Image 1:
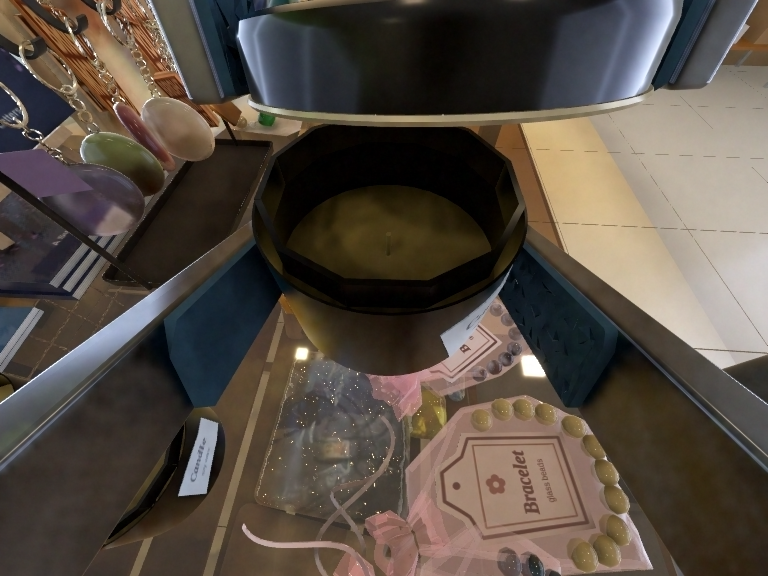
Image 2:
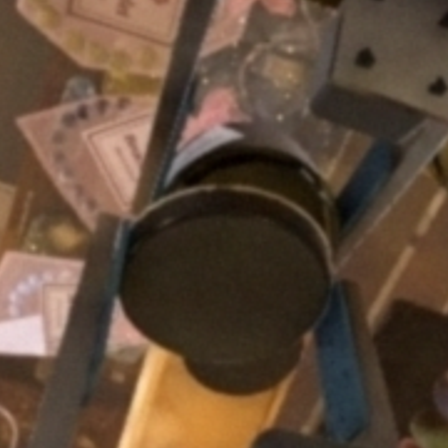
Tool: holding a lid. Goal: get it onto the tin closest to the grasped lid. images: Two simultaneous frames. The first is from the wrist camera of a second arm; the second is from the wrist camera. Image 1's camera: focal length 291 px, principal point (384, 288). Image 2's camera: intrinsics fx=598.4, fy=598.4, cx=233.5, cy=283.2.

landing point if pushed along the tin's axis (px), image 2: (222, 253)
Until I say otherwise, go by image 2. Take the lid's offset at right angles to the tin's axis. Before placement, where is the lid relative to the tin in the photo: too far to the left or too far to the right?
It's too far to the left.
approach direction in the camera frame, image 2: [-0.07, -0.45, 0.89]
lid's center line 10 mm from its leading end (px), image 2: (224, 296)
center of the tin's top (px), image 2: (251, 243)
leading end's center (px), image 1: (433, 88)
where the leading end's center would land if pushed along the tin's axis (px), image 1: (423, 162)
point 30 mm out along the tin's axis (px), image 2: (260, 283)
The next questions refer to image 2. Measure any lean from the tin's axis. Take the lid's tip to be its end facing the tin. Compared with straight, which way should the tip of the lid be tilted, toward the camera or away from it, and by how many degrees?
Away from the camera, 16.3°
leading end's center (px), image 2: (224, 273)
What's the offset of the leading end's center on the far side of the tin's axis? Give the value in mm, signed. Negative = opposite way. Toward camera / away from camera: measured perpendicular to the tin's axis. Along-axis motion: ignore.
1.6
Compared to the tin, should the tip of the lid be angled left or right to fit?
Left.
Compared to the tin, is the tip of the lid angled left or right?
Right.
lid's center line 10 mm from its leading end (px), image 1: (437, 17)
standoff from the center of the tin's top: 15.6 mm
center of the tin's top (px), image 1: (389, 179)
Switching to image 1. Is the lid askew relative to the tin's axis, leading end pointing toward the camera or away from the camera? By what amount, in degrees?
toward, 17.0 degrees
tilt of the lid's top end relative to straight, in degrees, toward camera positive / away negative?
-17.0°
